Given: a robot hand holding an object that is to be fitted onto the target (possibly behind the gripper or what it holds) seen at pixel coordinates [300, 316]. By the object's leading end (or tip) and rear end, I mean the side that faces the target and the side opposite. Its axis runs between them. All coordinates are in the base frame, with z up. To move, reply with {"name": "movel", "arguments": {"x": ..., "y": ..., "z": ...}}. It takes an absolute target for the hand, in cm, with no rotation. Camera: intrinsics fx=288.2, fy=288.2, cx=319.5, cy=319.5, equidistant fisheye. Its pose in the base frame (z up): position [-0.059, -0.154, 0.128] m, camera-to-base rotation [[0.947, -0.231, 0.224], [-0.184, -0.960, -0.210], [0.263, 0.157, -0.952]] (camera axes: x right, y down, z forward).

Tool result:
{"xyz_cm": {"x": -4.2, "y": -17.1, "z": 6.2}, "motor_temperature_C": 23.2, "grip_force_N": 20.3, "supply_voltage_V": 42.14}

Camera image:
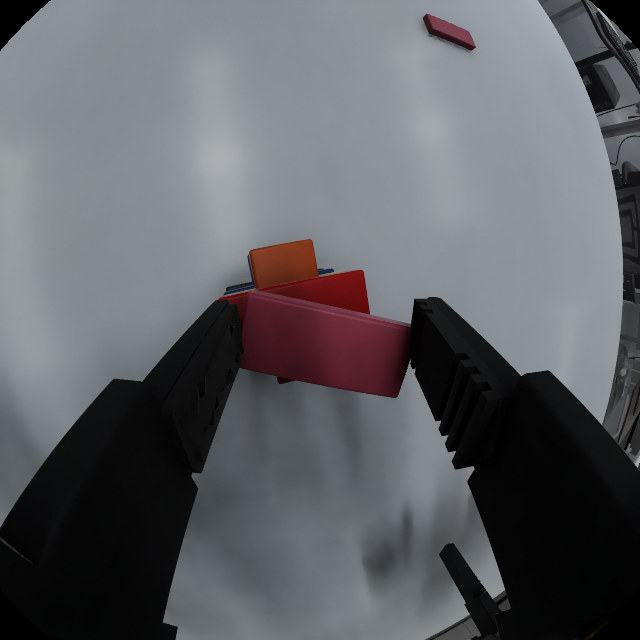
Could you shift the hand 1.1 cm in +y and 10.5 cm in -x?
{"name": "movel", "arguments": {"x": -14.7, "y": -16.0, "z": 6.2}}
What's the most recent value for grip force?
20.3 N
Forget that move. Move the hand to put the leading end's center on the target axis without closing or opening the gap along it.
{"name": "movel", "arguments": {"x": -4.6, "y": -16.4, "z": 6.2}}
